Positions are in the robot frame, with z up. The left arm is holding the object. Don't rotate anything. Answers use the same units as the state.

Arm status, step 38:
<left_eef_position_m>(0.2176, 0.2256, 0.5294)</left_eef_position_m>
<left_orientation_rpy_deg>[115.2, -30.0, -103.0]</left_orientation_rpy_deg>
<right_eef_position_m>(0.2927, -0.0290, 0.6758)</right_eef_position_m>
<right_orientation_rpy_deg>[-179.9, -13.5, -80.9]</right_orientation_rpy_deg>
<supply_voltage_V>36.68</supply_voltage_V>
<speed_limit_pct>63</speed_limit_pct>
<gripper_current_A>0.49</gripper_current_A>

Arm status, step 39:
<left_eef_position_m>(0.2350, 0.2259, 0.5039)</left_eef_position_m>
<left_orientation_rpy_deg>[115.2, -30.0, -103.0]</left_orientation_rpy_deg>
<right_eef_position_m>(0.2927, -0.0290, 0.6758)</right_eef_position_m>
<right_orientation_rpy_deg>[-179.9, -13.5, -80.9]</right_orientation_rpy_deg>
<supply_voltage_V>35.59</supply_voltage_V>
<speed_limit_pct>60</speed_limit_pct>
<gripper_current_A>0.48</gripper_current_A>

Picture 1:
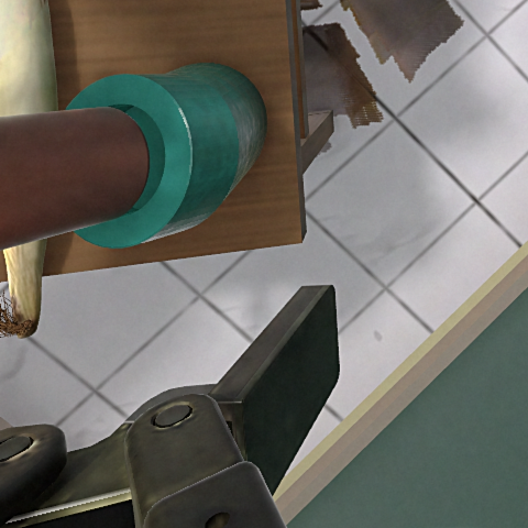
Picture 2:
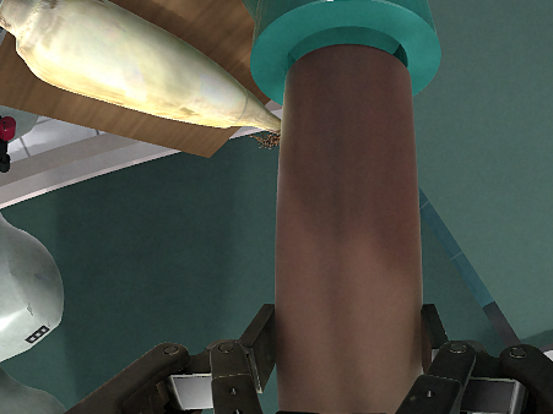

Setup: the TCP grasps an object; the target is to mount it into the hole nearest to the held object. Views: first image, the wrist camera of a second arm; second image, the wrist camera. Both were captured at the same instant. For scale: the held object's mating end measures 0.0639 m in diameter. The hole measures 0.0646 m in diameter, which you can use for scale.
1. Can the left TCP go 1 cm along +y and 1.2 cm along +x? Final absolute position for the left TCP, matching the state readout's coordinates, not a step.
(0.2470, 0.2359, 0.5039)

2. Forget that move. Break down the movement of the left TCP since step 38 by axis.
(0.0174, 0.0003, -0.0255)
